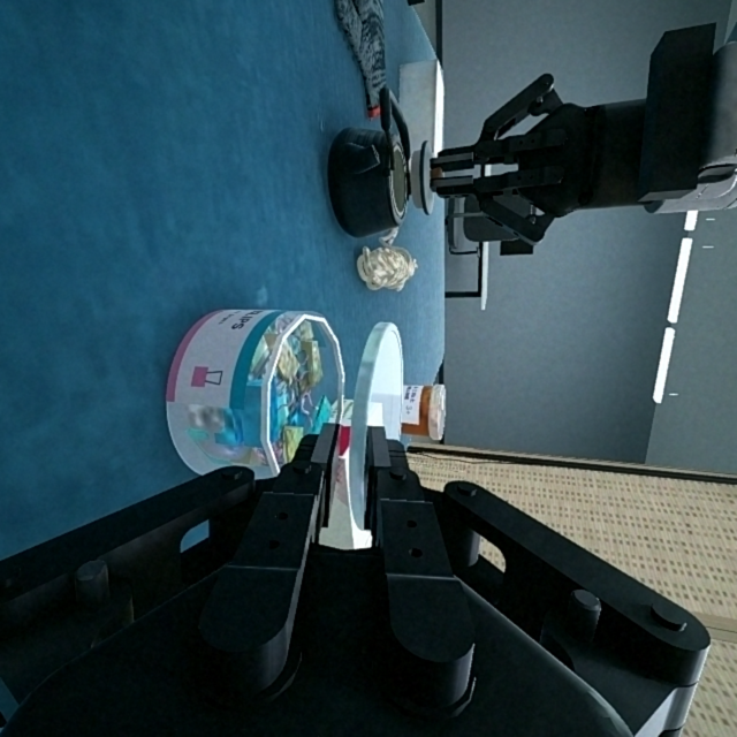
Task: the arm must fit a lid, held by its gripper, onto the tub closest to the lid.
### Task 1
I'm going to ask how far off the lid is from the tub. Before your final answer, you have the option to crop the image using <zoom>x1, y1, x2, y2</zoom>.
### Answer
<zoom>140, 200, 500, 560</zoom>
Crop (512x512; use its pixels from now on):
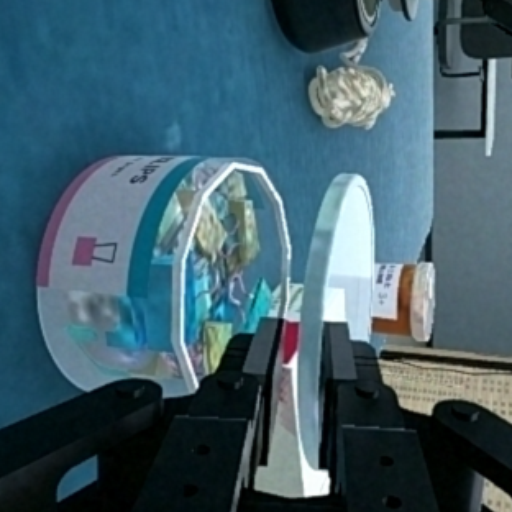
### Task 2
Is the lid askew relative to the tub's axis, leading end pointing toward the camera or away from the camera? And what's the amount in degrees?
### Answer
Toward, 5.0°
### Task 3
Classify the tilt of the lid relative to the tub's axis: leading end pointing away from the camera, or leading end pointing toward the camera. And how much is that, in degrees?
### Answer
Toward, 5.0°
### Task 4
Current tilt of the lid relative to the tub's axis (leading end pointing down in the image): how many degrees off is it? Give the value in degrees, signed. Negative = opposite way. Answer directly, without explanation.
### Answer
-0.7
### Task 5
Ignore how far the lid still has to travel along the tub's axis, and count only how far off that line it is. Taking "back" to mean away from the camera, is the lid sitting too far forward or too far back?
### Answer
too far forward
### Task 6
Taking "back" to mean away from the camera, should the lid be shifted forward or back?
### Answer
back
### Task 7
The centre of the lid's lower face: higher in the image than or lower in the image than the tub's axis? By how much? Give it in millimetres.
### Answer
Lower, 8 mm
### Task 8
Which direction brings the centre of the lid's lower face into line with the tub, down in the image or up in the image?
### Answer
Up
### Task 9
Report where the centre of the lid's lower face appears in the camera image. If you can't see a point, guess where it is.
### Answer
[335, 317]
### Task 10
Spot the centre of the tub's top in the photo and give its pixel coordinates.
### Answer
[245, 288]
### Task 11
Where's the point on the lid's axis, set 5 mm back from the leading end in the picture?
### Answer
[349, 319]
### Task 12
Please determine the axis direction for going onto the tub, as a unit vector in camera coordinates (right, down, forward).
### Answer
[-0.95, -0.04, 0.30]
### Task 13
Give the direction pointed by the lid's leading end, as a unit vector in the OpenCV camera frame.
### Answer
[-0.97, -0.06, 0.22]
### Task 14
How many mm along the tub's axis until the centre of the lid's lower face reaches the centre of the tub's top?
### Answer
39 mm
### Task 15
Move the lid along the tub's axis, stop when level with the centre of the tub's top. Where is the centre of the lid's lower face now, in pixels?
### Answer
[237, 309]
